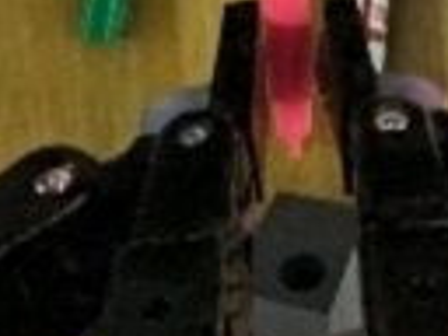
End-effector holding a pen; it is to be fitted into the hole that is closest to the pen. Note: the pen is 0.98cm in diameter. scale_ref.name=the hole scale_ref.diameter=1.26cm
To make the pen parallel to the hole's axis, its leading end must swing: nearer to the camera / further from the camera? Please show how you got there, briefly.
If it were straight, the pen would be seen about 54° from end-on
It's seen about 45° from end-on
Its tail end leans 54 - 45 = 9° nearer to the camera, so its leading end points further from the camera
Final answer: nearer

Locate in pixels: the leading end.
[296, 156]

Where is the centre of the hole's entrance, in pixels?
[302, 271]

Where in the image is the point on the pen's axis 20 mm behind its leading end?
[291, 92]

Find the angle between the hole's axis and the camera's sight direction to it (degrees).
44

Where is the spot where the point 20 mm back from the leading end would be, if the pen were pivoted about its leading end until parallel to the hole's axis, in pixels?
[291, 84]

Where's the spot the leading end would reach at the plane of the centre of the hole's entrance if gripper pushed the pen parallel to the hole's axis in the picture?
[303, 271]
